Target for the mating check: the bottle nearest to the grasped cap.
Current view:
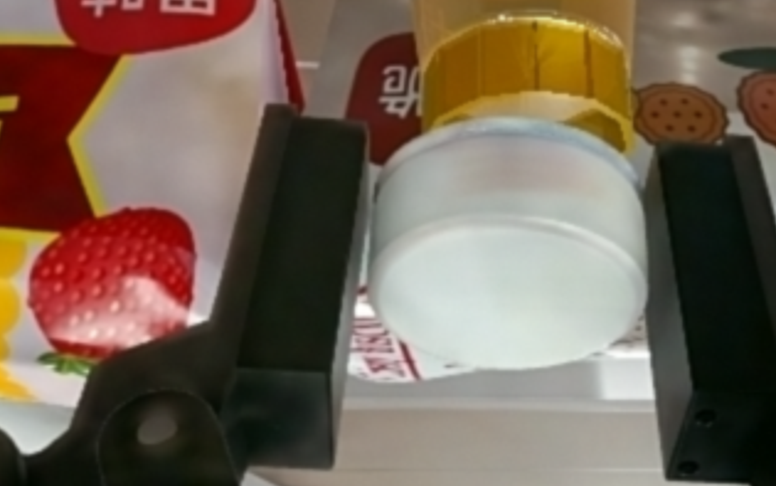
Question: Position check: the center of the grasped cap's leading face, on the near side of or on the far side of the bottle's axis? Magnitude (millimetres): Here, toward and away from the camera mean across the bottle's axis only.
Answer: near side, 5.4 mm
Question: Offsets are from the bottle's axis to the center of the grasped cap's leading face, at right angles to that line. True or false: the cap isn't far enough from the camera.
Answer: True
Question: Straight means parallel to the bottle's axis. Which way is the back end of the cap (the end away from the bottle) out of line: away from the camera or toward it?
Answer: Toward it
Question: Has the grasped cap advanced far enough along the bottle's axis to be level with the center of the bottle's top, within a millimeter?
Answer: no
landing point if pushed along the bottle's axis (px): (506, 130)
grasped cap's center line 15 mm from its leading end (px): (507, 291)
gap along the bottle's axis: 12.3 mm
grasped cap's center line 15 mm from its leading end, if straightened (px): (510, 301)
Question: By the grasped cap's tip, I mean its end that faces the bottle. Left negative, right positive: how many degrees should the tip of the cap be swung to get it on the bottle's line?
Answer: -2°
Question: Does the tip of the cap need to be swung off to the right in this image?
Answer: No.
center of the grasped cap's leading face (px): (508, 203)
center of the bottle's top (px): (529, 146)
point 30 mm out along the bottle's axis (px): (535, 332)
